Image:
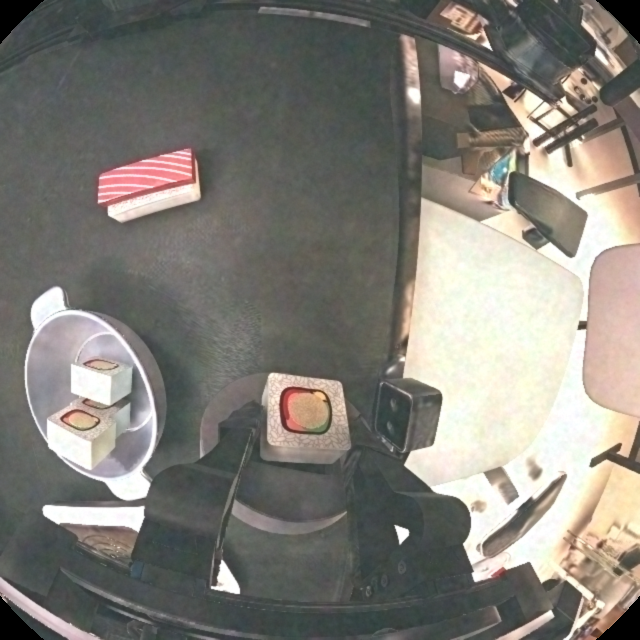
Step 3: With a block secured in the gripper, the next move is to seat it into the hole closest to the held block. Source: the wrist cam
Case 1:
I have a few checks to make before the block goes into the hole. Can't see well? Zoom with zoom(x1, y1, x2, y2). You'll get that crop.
zoom(220, 360, 380, 520)
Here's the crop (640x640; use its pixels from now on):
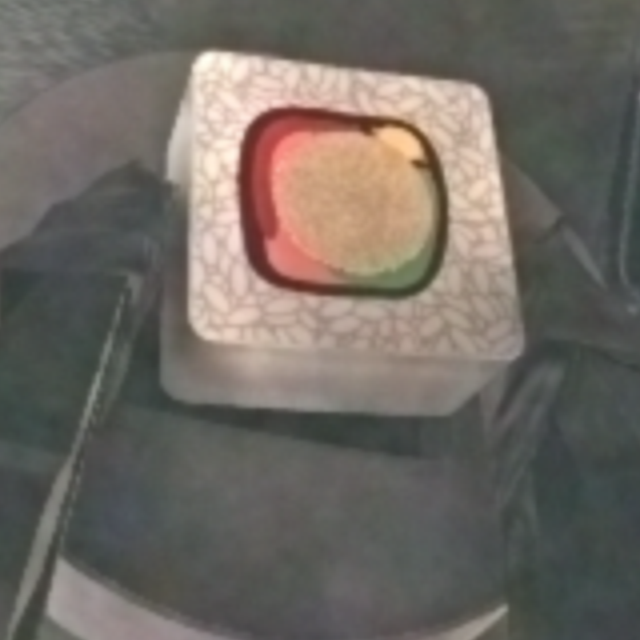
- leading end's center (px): (308, 276)
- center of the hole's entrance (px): (295, 300)
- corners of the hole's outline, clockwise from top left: (160, 149), (444, 213), (452, 463), (110, 401)
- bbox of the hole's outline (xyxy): [110, 149, 452, 463]
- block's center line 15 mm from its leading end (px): (339, 225)
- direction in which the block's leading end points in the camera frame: [-0.30, 0.70, 0.65]
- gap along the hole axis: 5.6 mm
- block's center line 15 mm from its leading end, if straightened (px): (340, 205)
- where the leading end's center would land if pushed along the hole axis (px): (297, 300)
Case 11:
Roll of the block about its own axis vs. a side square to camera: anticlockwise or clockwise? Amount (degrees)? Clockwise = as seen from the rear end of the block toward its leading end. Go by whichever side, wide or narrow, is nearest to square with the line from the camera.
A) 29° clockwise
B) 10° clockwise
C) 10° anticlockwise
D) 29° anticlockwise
D
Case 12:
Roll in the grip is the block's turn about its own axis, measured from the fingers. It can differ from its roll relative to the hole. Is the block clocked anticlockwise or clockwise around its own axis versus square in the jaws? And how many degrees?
9° anticlockwise
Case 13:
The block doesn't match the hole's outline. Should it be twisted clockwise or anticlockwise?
clockwise
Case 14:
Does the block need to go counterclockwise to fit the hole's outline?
No
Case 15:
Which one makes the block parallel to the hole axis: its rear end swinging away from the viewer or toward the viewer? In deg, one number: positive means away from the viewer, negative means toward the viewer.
11
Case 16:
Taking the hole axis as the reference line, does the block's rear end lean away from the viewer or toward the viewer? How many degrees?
11° toward
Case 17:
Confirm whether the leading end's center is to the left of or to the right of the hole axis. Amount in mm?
0.2 mm right
